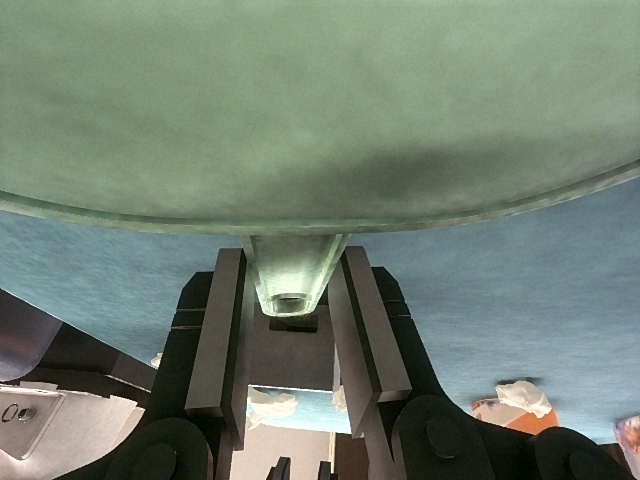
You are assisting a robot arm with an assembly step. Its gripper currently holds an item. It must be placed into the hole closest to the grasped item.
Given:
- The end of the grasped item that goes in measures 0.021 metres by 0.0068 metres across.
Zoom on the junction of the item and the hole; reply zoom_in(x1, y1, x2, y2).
zoom_in(170, 190, 370, 390)
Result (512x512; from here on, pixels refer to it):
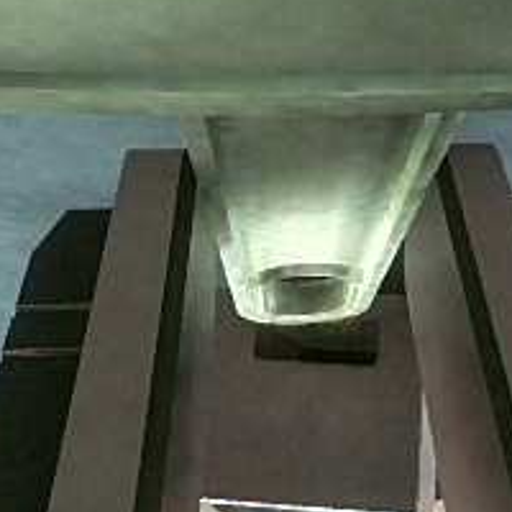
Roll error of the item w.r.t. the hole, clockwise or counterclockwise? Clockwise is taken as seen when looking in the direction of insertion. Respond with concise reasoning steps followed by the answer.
Across its leading end, its midline runs from [270, 305] to [334, 302]
Matched to the hole, that would run from [270, 301] to [333, 307]
So it's rolled about 8° counterclockwise
Answer: counterclockwise
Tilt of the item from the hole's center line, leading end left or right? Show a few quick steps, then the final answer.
Leading end at [302, 304]
50 mm back along its center line: [312, 199]
If it were straight, that would be at [210, 203]
The difference has a component of 99.0 px right
At about 9.15 px/mm, that's 99.0 / 9.15 = 10.8 mm
Its rear end leans asin(10.8 / 50) = 12° that way, so its leading end points left
Answer: left
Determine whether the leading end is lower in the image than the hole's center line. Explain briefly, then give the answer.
Leading end at [302, 304], hole at [316, 339]
Gap along the axis ≈ 12.6 mm
Pushed straight in, it lands at [316, 319]
Its miss has a component of 20.0 px toward the top of the picture
Scale that way ≈ 5.7 px/mm
Offset = 20.0 / 5.7 = 3.5 mm
Answer: no
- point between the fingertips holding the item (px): [315, 260]
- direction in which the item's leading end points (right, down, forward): [-0.12, 0.43, 0.90]
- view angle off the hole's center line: 14°
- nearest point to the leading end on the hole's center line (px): [302, 325]
